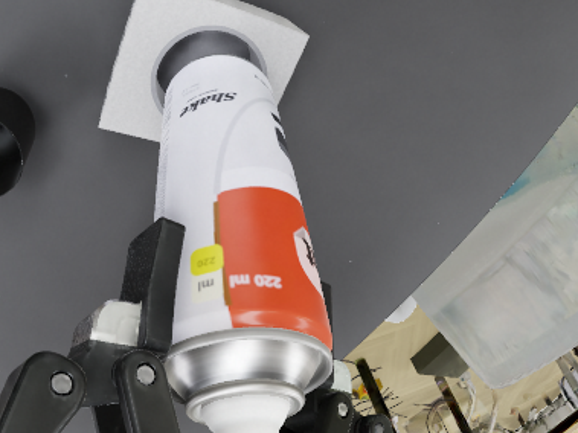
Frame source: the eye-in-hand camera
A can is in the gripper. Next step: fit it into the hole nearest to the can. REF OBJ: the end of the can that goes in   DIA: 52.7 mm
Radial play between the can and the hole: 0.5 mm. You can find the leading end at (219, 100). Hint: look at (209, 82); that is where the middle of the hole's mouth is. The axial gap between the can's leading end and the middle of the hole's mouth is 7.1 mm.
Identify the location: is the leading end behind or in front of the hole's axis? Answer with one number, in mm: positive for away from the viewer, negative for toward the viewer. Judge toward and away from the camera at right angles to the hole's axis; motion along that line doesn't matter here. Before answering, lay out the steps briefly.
Leading end at (219, 100), hole at (209, 82)
Gap along the axis ≈ 7.1 mm
Pushed straight in, it lands at (217, 94)
Its miss has a component of 14.4 px away from the viewer
Scale that way ≈ 1.83 px/mm
Offset = 14.4 / 1.83 = 7.9 mm
=> 7.9

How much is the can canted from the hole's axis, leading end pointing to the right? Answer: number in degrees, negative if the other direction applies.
8

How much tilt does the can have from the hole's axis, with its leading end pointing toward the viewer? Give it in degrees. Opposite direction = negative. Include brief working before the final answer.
If it were straight, the can would be seen about 24° from end-on
It's seen about 31° from end-on
Its back end leans 31 - 24 = 7° away from the viewer, so its leading end points toward the viewer
=> 7

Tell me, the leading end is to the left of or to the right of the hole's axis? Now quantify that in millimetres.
1.0 mm right
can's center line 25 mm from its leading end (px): (221, 128)
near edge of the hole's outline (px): (191, 34)
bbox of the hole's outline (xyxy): [155, 30, 262, 130]
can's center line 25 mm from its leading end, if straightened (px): (227, 120)
